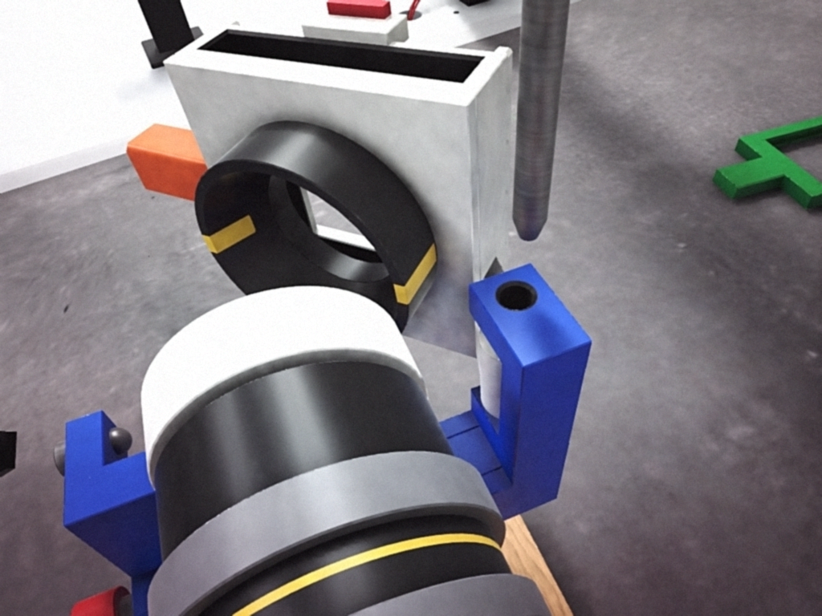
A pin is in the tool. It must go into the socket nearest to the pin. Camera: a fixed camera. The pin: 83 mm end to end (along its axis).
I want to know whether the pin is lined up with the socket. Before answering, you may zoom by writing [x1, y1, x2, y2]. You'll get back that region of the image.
[360, 50, 670, 360]
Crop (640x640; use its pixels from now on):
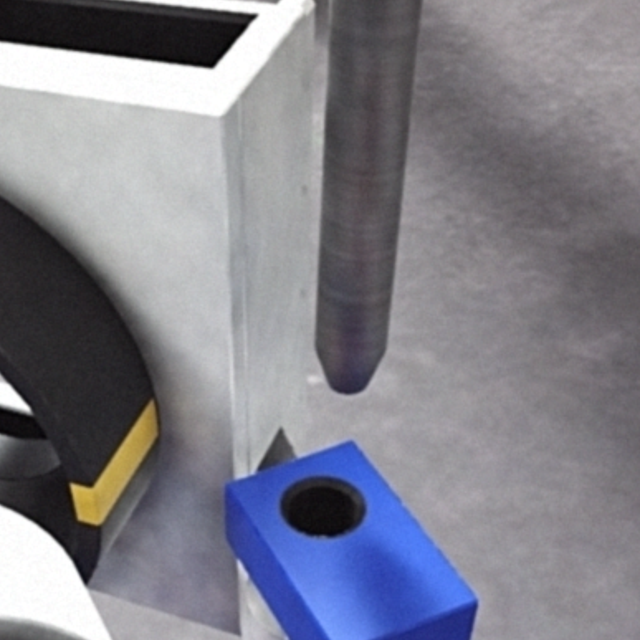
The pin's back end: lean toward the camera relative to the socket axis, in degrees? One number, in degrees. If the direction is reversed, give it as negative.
0
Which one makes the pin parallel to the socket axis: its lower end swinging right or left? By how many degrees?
0°
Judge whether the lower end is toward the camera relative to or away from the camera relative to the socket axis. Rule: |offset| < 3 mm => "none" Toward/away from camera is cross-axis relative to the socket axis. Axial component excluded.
away
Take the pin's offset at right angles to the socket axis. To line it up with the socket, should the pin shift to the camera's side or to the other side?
the camera's side
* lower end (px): x=347, y=382
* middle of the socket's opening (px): x=322, y=507
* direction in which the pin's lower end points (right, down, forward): [0.09, 0.66, 0.75]
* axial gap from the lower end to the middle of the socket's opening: 1.46 cm
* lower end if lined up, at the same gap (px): x=329, y=407
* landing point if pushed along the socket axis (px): x=339, y=482
